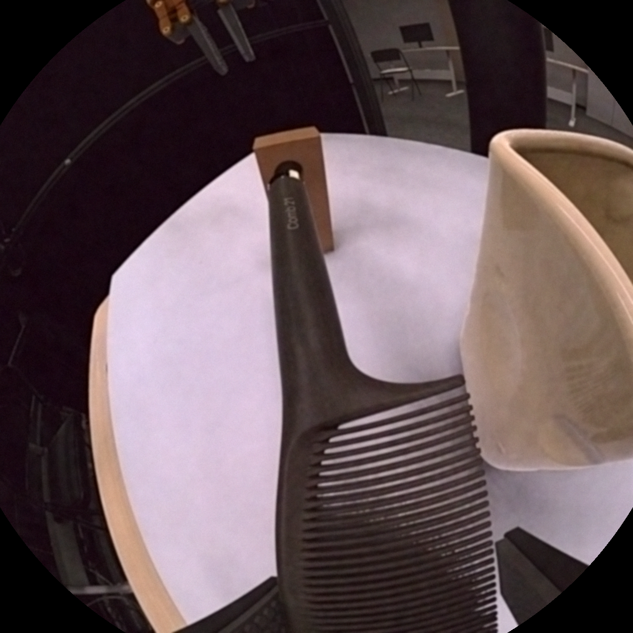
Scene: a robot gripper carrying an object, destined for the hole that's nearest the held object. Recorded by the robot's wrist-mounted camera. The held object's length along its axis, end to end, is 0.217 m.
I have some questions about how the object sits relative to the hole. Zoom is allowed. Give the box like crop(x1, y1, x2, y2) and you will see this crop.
crop(190, 100, 360, 270)
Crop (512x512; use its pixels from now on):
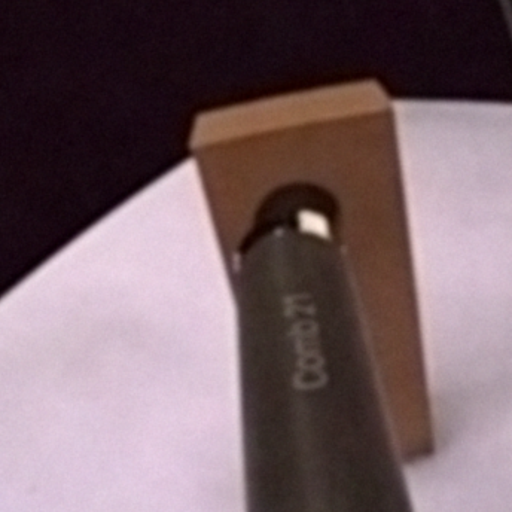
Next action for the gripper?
Tilt the object's back end 5 degrees toward the viewer, pivoting on its leading end. Shift the object 2 mm to the right and 7 mm away from the viewer. Then push it straight in.
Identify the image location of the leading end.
[289, 254]
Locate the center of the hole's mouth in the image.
[297, 223]
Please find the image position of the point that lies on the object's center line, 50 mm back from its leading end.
[318, 443]
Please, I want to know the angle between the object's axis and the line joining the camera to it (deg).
28 degrees
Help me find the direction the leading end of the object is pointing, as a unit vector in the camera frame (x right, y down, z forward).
[-0.16, -0.84, 0.52]
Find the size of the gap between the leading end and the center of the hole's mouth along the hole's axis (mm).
34 mm
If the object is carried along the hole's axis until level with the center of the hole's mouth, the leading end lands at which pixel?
[281, 194]
